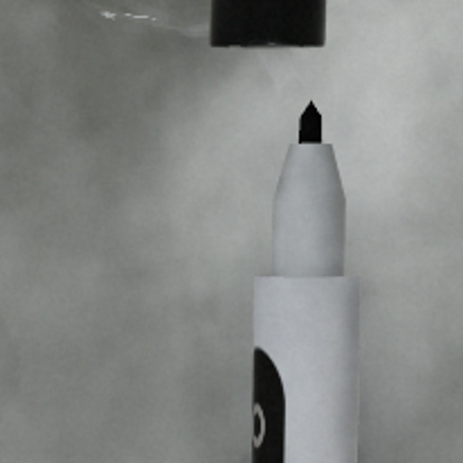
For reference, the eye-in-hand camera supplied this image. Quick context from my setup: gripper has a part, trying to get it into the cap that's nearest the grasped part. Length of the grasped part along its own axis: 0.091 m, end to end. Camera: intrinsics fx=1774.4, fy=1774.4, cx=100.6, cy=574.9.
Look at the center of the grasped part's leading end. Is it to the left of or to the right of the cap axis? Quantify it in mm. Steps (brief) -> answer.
Leading end at (311, 99), cap at (267, 47)
Gap along the axis ≈ 4.5 mm
Pushed straight in, it lands at (312, 48)
Its miss has a component of 45.5 px right
Scale that way ≈ 11.24 px/mm
Offset = 45.5 / 11.24 = 4.0 mm
Answer: right, 4.0 mm

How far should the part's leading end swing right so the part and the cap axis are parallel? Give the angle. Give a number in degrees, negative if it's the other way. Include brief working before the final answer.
Leading end at (311, 99)
30 mm back along its center line: (304, 425)
If it were straight, that would be at (301, 421)
The difference has a component of 3.2 px right
At about 10.5 px/mm, that's 3.2 / 10.5 = 0.3 mm
Its back end leans asin(0.3 / 30) = 1° that way, so its leading end points left
Answer: 1
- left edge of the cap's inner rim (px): (224, 47)
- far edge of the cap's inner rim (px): (267, 48)
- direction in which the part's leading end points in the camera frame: [0.00, -0.98, -0.19]
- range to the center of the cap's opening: 16.3 cm
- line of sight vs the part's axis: 86°
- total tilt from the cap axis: 5°
